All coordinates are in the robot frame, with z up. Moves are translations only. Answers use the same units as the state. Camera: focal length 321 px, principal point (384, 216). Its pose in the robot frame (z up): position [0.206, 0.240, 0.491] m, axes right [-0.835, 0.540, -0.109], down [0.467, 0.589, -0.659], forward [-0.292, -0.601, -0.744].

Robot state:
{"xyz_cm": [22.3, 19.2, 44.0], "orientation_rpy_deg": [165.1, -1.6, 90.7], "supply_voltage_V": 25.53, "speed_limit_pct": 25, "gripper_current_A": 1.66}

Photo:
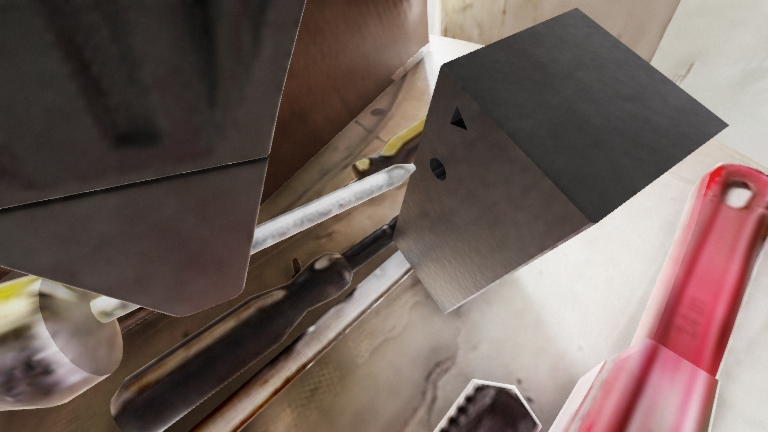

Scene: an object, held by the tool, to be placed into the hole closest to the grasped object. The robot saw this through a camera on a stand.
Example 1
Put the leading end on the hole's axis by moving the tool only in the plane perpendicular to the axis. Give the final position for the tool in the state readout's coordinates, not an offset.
[22.3, 19.2, 43.5]
